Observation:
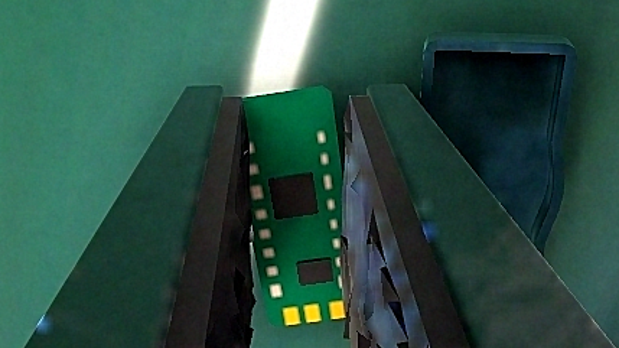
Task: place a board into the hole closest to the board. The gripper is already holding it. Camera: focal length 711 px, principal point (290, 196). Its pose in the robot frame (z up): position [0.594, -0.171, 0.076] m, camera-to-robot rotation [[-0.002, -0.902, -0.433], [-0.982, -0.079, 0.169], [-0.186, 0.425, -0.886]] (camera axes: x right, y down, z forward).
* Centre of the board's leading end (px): (297, 212)
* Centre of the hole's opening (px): (482, 189)
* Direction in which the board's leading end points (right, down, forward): [-0.02, -0.46, 0.89]
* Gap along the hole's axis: 4.7 mm
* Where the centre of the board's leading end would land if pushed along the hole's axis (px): (304, 195)
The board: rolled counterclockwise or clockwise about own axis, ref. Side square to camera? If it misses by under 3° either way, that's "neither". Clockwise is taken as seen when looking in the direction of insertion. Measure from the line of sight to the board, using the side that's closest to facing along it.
Counterclockwise
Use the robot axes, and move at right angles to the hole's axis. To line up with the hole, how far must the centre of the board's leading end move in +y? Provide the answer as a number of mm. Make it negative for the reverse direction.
-20.2
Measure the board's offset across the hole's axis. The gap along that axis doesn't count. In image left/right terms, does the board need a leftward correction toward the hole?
No
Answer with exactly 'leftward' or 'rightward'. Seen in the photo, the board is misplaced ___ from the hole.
leftward
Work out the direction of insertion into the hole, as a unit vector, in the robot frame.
[0.00, 0.00, -1.00]
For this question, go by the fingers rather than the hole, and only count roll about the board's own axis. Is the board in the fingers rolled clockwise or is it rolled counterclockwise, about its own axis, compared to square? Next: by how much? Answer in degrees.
Counterclockwise, 8.3°
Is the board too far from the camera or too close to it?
Too far from the camera, by 3.9 mm.
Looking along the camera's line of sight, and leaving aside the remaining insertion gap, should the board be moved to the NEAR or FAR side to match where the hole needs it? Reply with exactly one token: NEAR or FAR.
NEAR
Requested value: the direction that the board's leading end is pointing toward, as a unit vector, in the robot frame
[0.03, 0.20, -0.98]
